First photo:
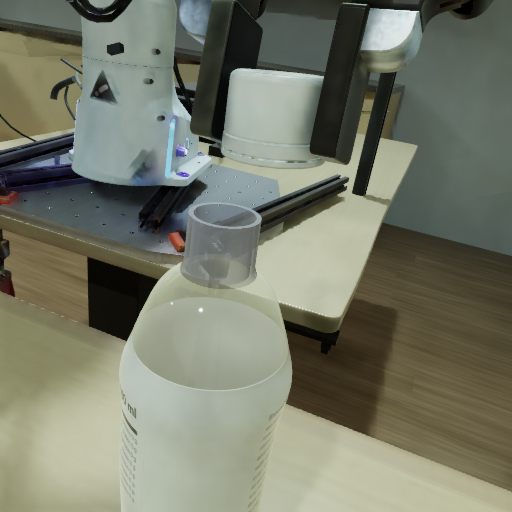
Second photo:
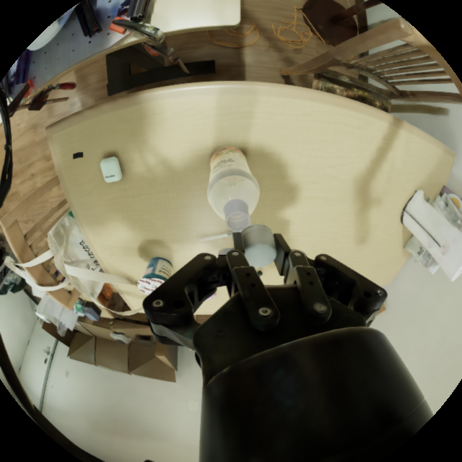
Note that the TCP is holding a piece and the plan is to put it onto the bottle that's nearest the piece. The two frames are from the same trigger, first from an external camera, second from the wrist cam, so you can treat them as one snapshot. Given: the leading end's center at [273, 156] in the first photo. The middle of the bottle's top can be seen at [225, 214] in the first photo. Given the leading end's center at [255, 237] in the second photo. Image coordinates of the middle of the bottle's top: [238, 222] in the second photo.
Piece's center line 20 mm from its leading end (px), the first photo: [280, 87]
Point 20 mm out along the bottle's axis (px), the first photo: [232, 155]
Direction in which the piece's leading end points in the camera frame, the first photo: [-0.09, 0.90, 0.42]
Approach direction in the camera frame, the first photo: [-0.14, 0.90, 0.42]
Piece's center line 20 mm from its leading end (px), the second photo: [258, 252]
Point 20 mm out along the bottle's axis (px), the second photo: [240, 234]
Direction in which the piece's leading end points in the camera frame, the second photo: [-0.02, -0.62, 0.78]
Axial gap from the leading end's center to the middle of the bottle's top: 22.9 mm
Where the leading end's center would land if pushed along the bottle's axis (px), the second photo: [252, 222]
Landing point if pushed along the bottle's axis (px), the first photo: [262, 226]

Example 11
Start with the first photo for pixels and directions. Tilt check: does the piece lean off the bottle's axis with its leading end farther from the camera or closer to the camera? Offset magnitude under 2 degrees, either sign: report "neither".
neither

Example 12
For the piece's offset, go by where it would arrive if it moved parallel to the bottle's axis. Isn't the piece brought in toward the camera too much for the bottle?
Yes

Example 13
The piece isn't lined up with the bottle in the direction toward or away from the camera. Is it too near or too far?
Too near
